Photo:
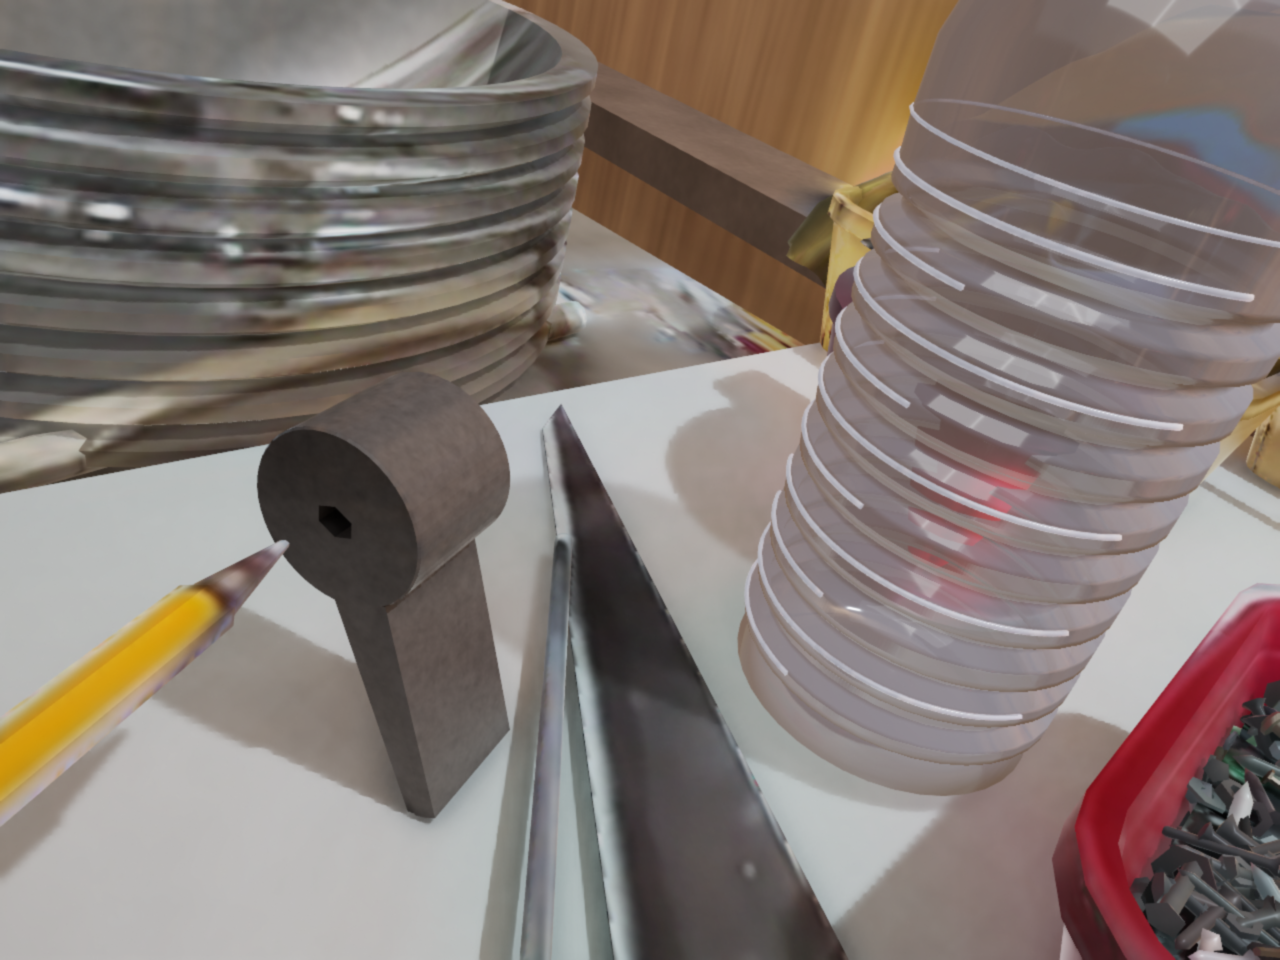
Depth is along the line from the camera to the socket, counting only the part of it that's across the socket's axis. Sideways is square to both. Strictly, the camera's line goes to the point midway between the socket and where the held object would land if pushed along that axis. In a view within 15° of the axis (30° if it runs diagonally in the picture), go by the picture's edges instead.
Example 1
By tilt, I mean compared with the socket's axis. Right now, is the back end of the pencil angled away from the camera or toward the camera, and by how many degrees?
Toward the camera, 13.4 degrees
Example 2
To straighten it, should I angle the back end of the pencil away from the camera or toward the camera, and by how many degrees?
Away from the camera, 13.4 degrees
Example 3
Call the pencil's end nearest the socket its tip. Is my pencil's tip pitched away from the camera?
Yes.
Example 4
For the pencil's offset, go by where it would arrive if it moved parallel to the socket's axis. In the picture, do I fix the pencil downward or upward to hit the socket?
Fix it downward in the picture.
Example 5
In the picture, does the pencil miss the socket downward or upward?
It misses upward in the picture.
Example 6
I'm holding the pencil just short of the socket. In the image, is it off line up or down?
up
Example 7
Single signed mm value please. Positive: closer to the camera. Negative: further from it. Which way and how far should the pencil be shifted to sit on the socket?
2
